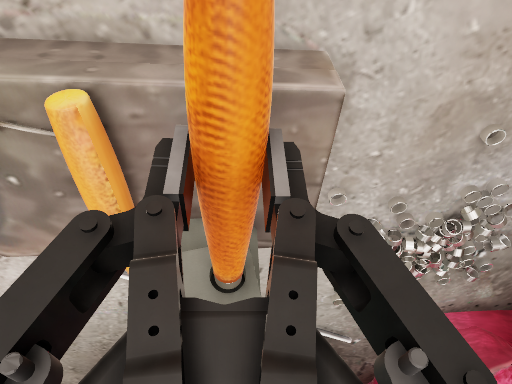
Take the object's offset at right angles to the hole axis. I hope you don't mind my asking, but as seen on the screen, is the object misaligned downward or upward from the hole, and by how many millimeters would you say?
Downward, 2.6 mm
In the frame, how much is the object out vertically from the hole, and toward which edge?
2.6 mm, toward the bottom edge
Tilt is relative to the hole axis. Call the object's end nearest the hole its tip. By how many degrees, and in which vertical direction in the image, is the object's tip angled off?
12° down
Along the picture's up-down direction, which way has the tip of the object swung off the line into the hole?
Downward
